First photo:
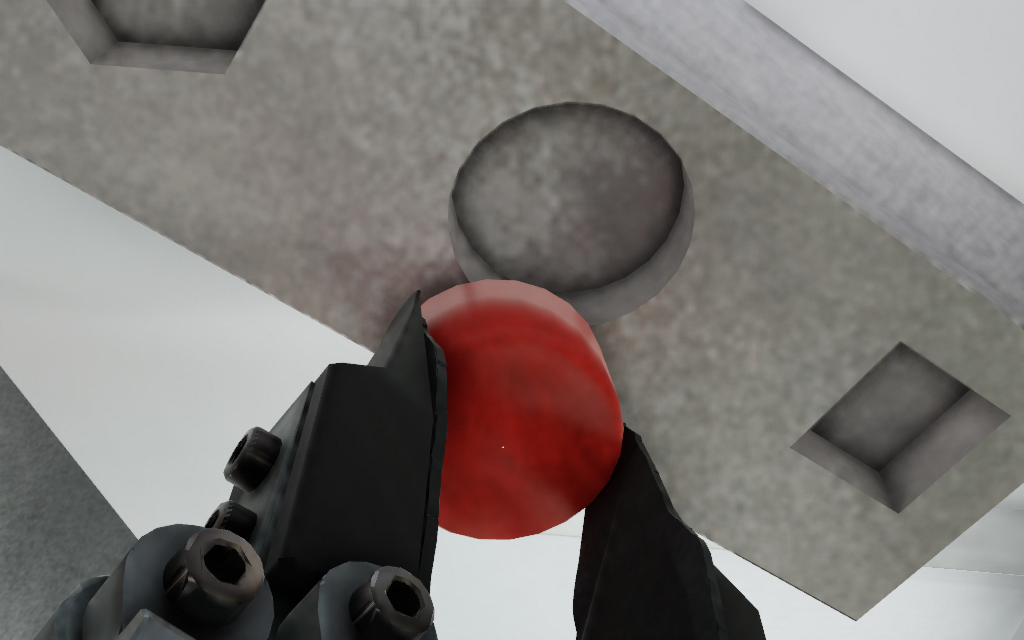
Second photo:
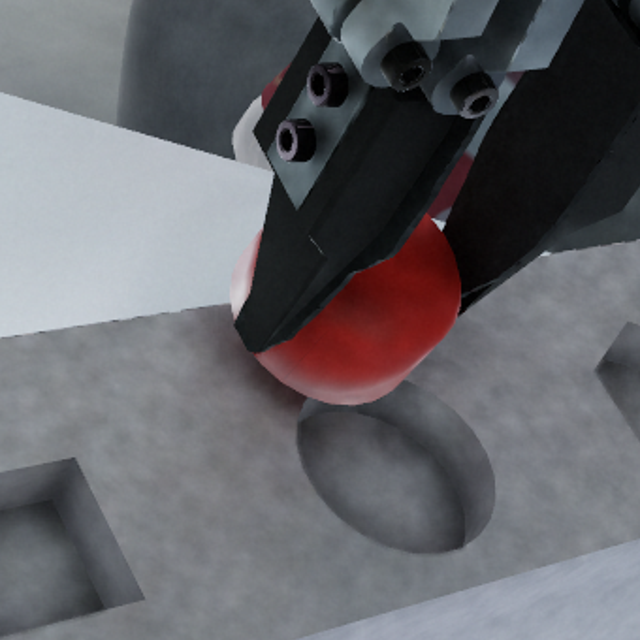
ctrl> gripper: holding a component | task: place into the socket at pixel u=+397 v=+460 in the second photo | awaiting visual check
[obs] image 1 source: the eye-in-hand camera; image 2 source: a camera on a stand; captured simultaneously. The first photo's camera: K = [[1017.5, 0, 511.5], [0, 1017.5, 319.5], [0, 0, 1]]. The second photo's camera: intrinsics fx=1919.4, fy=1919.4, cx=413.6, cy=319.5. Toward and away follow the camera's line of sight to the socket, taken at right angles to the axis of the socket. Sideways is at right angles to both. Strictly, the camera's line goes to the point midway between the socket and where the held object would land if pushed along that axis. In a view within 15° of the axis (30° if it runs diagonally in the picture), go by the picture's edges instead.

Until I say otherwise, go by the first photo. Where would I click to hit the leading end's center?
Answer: (494, 382)

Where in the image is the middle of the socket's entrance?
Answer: (571, 221)

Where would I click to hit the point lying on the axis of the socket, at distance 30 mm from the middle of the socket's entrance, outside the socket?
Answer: (584, 338)

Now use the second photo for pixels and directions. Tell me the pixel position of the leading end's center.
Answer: (323, 315)

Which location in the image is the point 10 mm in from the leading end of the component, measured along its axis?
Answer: (353, 281)

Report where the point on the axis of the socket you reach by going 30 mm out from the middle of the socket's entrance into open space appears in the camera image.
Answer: (488, 339)

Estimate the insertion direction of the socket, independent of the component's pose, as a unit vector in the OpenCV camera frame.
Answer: [-0.43, 0.62, 0.66]

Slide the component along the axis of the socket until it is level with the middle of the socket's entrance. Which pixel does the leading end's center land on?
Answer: (307, 340)

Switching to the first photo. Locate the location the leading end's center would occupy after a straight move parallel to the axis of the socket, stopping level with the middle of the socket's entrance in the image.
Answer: (494, 358)

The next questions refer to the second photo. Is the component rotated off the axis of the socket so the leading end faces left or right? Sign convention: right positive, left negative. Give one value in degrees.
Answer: -6

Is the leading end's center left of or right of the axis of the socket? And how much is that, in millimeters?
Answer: 22 mm left

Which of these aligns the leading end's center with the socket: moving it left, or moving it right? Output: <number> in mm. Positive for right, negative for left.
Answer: 22

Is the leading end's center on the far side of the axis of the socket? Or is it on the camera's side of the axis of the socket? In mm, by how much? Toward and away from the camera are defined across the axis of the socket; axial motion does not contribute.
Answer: 10 mm to the far side

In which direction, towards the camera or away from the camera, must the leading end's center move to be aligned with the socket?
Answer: towards

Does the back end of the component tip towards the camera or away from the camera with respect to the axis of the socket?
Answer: towards

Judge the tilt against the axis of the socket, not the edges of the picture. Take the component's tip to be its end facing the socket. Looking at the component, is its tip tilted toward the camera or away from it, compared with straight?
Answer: away

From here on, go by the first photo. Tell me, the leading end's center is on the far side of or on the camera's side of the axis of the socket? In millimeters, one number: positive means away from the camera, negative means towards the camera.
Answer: 21

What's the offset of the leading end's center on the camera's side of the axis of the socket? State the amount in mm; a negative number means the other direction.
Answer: -21
